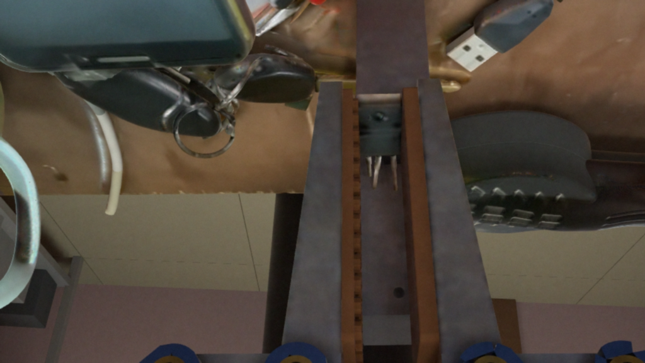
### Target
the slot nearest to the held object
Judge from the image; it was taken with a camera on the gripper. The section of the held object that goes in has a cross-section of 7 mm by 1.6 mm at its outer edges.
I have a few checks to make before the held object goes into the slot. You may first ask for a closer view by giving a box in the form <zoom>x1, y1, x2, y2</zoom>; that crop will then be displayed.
<zoom>290, 80, 460, 250</zoom>
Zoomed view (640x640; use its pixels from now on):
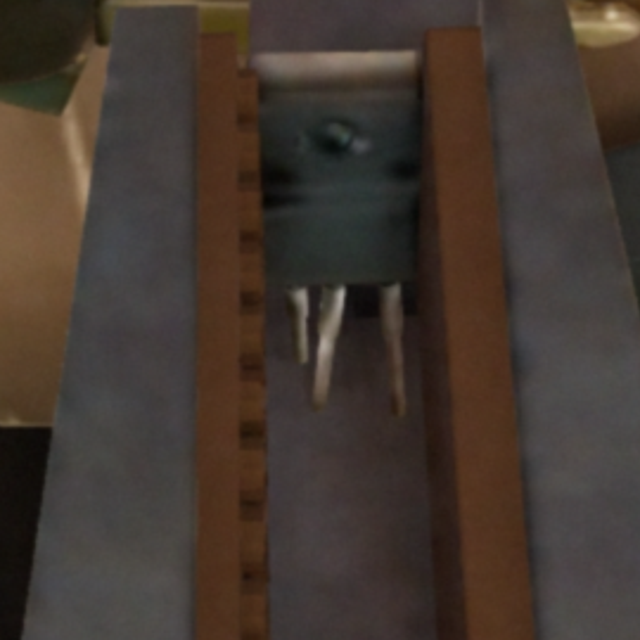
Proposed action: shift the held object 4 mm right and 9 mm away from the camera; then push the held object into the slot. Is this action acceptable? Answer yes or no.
No. Swing the held object's back end 4.2° toward the camera, pivoting on its leading end. Then make that move, and guide it straight in.
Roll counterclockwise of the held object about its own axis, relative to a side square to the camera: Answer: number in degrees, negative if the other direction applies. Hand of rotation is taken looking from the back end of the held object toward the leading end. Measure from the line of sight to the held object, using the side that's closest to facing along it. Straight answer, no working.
-6.5
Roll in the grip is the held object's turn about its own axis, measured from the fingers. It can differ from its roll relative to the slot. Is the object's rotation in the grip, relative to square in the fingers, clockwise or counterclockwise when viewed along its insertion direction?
Clockwise
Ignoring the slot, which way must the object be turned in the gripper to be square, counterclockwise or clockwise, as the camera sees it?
It must be turned counterclockwise in the gripper.
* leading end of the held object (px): [359, 412]
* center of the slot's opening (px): [397, 300]
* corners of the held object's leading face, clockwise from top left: [313, 407], [405, 404], [405, 417], [313, 420]
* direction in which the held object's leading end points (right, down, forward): [0.15, 0.58, 0.80]
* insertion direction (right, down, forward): [0.17, 0.51, 0.84]
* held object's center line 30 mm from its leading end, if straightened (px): [309, 132]
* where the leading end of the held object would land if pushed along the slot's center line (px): [361, 425]
